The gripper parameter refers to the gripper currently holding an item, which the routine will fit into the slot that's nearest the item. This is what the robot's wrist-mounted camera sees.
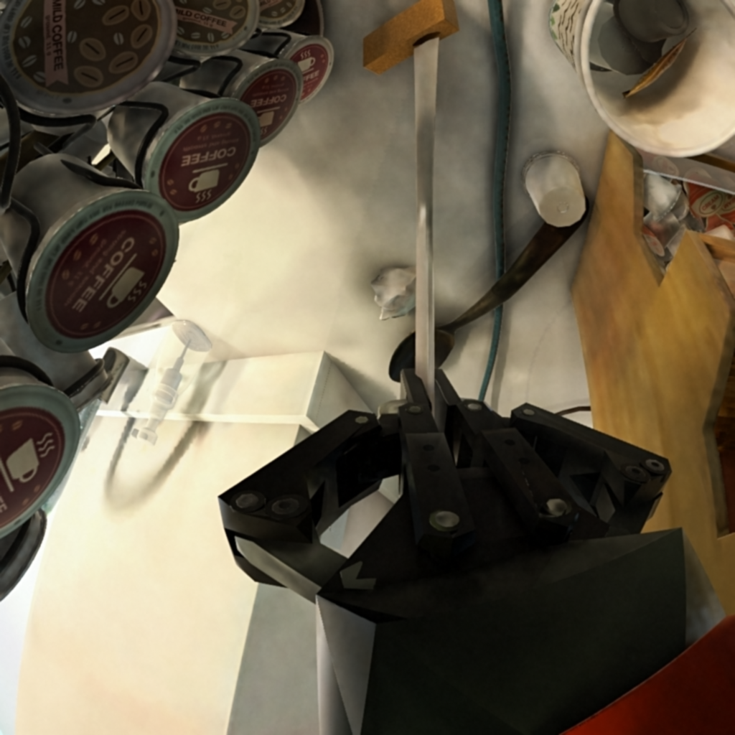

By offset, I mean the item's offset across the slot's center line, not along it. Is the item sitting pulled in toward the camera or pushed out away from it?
Pushed out away from the camera, 1.6 mm.
